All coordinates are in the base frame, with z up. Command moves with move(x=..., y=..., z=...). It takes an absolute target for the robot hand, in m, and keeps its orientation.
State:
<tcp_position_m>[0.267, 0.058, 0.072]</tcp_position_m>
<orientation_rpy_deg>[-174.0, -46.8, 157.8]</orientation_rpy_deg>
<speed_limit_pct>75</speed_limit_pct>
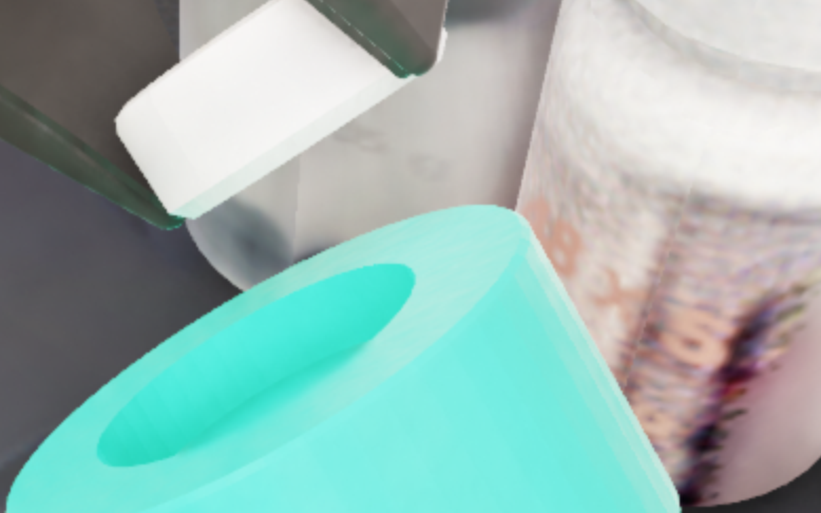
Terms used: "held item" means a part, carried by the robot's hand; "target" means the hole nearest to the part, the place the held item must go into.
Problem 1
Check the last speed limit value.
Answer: 75%
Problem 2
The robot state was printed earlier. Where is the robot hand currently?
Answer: [0.267, 0.058, 0.072]
